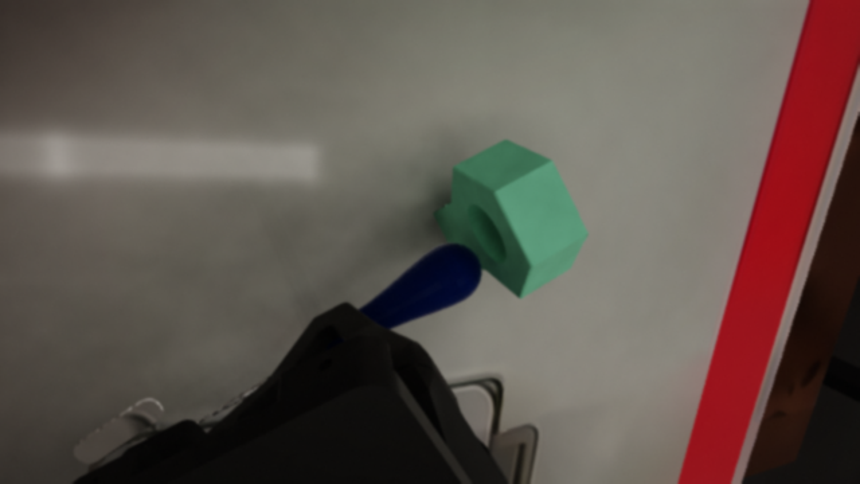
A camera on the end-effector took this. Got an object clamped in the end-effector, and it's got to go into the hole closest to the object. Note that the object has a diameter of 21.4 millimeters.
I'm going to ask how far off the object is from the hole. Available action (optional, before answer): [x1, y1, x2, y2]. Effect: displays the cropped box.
[260, 140, 570, 450]
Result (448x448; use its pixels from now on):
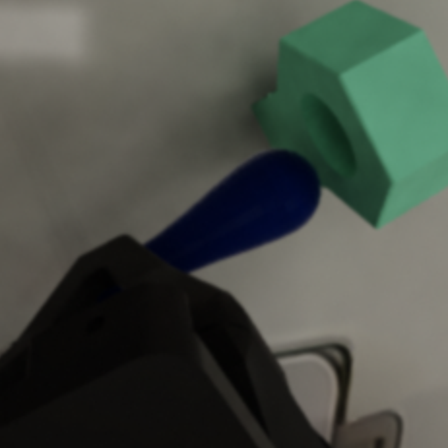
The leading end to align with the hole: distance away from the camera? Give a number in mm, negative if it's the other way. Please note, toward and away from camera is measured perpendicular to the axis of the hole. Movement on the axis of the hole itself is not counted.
-10.8
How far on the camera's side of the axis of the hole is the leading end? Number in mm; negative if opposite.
-10.8
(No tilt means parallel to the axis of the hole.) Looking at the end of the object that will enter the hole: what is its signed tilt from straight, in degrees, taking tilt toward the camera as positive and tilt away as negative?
13°
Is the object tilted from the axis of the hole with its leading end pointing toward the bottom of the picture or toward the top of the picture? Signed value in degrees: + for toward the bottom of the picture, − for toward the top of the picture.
-1
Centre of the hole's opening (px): (327, 135)
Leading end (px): (314, 169)
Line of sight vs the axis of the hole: 70°
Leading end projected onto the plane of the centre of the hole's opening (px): (325, 162)
